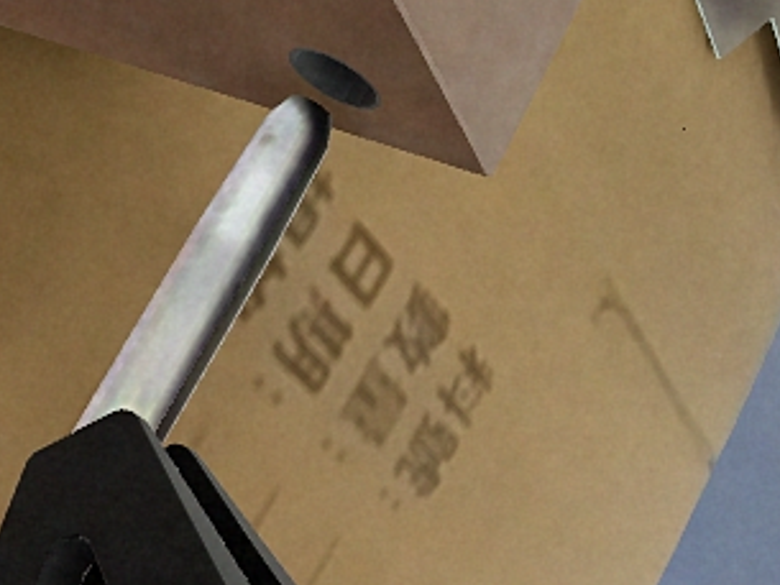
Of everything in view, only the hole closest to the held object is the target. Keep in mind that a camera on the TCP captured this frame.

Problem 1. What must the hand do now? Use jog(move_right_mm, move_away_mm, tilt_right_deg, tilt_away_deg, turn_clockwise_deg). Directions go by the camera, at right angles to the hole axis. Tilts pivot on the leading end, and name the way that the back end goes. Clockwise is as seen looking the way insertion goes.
jog(0.6, -7.4, 0, 1, 0)
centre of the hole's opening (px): [334, 79]
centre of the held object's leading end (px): [312, 106]
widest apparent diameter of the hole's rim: 96 px
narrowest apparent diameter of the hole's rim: 34 px
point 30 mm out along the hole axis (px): [202, 303]
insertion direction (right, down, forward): [0.50, -0.82, 0.28]
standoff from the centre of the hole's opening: 0.15 cm
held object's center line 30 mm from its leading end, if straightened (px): [185, 320]
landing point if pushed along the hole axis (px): [318, 95]
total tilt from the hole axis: 2°
